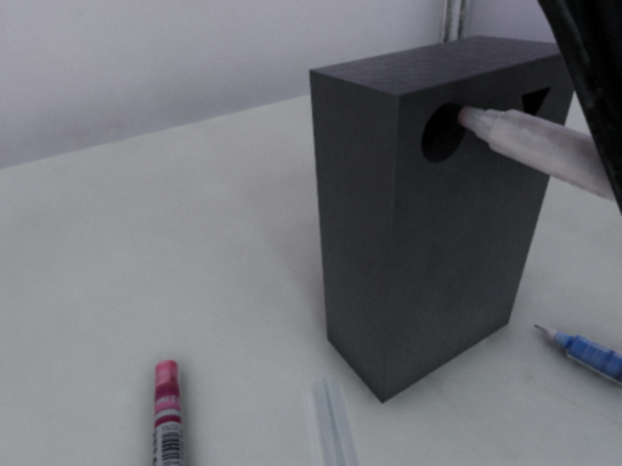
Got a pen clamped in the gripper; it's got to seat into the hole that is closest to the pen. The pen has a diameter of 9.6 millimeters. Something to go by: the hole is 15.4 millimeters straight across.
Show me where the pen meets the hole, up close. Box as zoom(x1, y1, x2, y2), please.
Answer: zoom(350, 0, 610, 260)
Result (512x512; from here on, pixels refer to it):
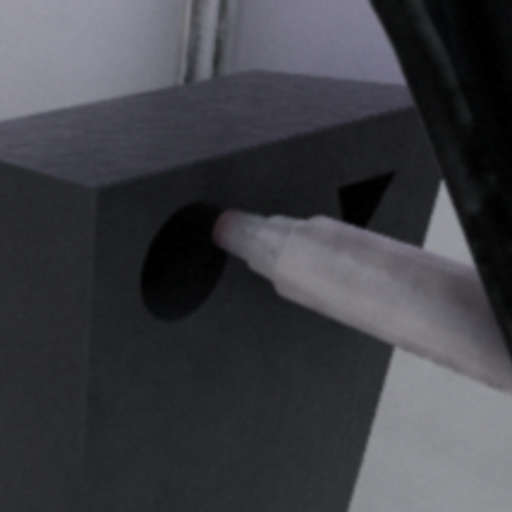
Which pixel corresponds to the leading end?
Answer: [219, 225]
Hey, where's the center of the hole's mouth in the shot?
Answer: [186, 263]
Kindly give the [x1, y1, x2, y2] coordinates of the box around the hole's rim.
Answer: [140, 201, 229, 321]
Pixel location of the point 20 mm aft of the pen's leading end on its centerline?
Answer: [359, 279]
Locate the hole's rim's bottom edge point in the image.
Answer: [162, 321]
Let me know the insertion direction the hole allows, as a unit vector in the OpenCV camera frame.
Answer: [-0.51, -0.45, 0.73]
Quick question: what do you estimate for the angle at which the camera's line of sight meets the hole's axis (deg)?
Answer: 51
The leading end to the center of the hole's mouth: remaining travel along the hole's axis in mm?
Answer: 1 mm
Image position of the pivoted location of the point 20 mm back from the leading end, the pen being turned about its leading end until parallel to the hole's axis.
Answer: [366, 268]
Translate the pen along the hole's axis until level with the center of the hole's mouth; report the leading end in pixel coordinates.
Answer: [213, 223]
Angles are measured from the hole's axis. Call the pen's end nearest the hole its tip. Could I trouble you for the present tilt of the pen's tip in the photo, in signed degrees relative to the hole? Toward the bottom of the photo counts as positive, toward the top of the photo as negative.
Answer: -4°
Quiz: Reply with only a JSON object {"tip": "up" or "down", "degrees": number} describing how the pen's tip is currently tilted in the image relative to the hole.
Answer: {"tip": "up", "degrees": 4}
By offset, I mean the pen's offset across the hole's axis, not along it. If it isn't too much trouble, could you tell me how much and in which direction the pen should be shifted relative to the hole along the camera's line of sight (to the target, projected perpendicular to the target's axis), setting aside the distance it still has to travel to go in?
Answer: 2 mm toward the camera
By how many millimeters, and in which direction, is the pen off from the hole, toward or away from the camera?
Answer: 2 mm away from the camera
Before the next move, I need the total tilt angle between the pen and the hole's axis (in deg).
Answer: 4
